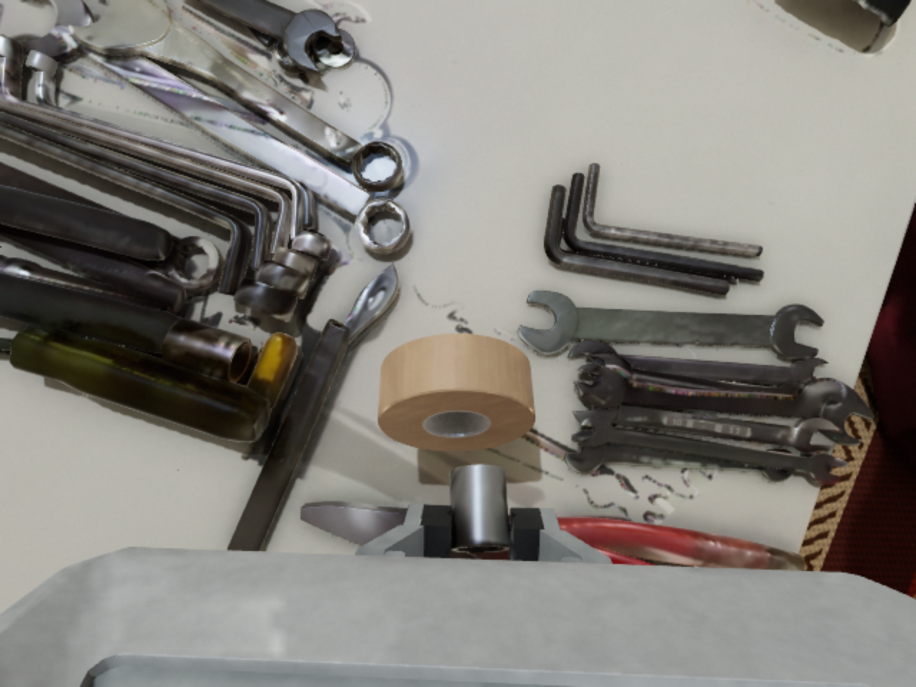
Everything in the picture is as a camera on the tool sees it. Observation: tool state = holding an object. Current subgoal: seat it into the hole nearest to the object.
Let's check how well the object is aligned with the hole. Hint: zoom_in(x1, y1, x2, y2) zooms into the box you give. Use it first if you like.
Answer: zoom_in(350, 350, 590, 590)
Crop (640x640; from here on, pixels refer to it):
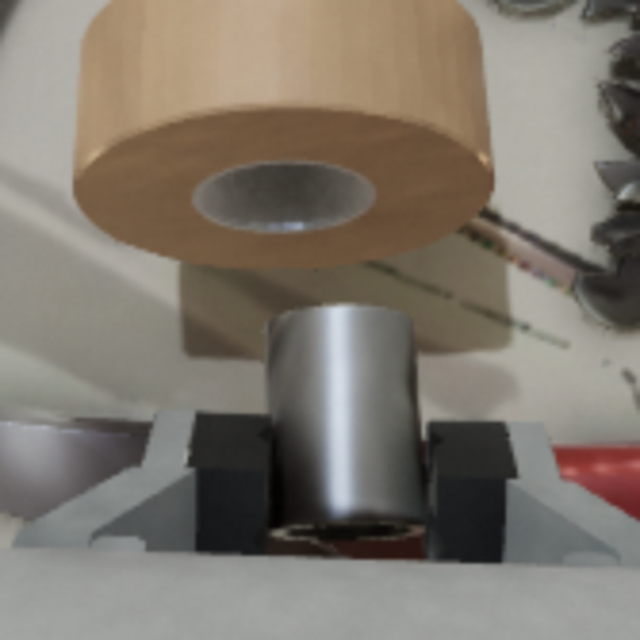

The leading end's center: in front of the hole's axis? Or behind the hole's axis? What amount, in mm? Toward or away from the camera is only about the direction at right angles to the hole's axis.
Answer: 2.1 mm behind

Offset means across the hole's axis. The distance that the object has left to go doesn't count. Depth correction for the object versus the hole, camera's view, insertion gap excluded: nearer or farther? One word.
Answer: nearer

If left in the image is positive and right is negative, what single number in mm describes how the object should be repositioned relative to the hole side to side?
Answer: +6.9 mm

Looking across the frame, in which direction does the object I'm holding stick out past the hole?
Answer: To the right.

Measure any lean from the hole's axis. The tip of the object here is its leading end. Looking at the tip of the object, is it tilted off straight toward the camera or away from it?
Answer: Toward

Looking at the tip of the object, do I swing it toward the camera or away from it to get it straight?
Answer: Away

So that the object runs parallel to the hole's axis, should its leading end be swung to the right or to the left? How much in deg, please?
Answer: 1 degree right

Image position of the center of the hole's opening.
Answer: (284, 198)

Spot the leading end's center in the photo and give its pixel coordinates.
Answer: (338, 321)

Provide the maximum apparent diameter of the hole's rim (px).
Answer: 170

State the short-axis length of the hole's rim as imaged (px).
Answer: 67

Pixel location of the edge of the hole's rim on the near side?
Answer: (281, 163)

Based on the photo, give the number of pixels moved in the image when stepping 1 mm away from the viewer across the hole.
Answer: 2.8

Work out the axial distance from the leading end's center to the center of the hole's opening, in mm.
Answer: 17.0

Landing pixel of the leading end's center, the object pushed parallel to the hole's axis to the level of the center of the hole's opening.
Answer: (334, 202)
